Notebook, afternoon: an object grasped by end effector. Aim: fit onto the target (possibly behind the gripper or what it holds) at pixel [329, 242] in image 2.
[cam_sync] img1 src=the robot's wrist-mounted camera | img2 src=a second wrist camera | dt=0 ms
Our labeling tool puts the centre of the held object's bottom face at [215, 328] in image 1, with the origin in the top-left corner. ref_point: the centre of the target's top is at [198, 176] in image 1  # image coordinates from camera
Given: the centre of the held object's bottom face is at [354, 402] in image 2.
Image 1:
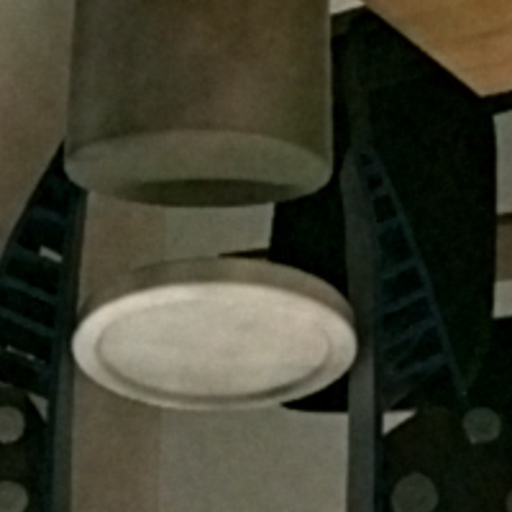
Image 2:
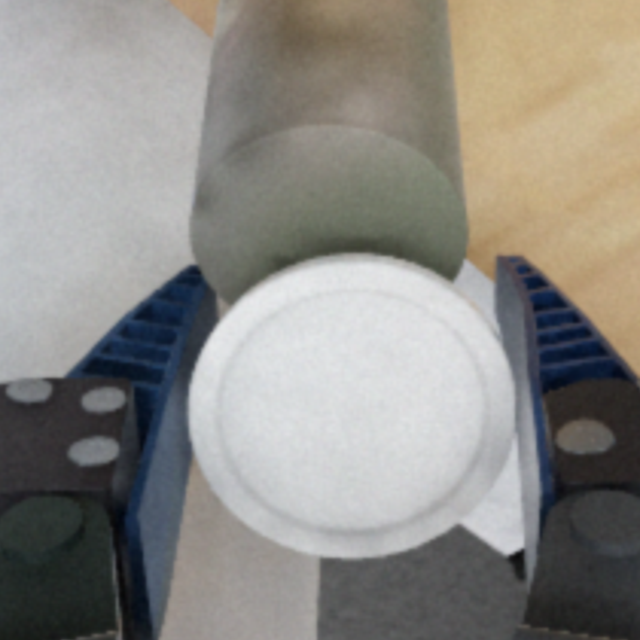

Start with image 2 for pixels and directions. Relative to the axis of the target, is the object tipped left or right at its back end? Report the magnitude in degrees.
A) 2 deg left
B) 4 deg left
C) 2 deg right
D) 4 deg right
A
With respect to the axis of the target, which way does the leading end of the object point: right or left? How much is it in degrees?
right, 2 deg
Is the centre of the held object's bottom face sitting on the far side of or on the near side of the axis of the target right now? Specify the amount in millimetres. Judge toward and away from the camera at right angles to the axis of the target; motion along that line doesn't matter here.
far side, 10.1 mm
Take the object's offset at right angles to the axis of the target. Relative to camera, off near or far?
Far
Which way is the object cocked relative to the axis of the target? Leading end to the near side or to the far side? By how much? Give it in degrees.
far side, 22 deg
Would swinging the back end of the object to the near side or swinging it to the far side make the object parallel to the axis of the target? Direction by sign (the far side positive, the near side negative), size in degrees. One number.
22
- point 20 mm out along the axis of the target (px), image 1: [196, 315]
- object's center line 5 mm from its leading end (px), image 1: [215, 358]
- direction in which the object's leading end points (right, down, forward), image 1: [-0.03, -0.83, 0.56]
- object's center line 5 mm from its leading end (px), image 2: [353, 419]
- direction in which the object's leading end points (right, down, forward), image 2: [-0.02, -0.37, 0.93]
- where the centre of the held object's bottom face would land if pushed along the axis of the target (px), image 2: [353, 295]
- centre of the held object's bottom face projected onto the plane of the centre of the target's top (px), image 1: [216, 195]
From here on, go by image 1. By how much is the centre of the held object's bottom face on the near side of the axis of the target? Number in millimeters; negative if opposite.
-10.3
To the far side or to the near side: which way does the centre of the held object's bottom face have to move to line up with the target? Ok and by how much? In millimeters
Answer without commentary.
near side, 10.3 mm
